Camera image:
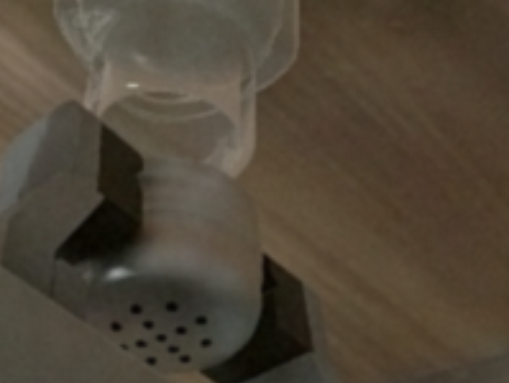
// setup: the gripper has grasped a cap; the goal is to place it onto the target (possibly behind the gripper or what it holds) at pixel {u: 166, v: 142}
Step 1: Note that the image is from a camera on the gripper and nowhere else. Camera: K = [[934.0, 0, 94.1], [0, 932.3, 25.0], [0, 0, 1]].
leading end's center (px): (162, 224)
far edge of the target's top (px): (161, 197)
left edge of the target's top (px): (77, 134)
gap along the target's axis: 9 mm
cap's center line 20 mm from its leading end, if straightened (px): (154, 330)
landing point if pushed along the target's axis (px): (165, 182)
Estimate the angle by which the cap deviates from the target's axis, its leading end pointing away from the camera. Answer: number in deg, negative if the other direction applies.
6
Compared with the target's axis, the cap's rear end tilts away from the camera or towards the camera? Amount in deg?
towards, 6°
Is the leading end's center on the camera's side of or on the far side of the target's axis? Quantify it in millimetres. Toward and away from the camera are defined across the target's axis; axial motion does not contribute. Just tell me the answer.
far side, 11 mm
